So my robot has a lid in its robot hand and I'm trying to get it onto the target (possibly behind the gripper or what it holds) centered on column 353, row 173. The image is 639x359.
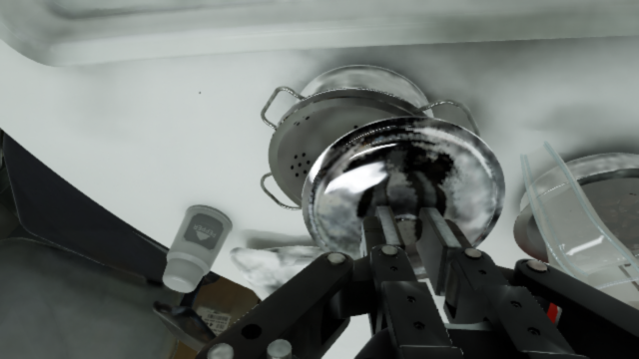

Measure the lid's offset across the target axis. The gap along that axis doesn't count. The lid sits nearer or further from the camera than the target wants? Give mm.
Nearer, 5.7 mm.
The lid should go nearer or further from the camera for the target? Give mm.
Further, 5.7 mm.
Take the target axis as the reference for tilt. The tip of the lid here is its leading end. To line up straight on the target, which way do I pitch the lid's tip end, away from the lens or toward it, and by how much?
Toward the lens, 13°
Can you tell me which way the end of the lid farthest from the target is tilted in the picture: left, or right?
Right
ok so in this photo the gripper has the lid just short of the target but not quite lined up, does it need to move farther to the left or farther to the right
farther to the left
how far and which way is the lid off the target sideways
25.4 mm right
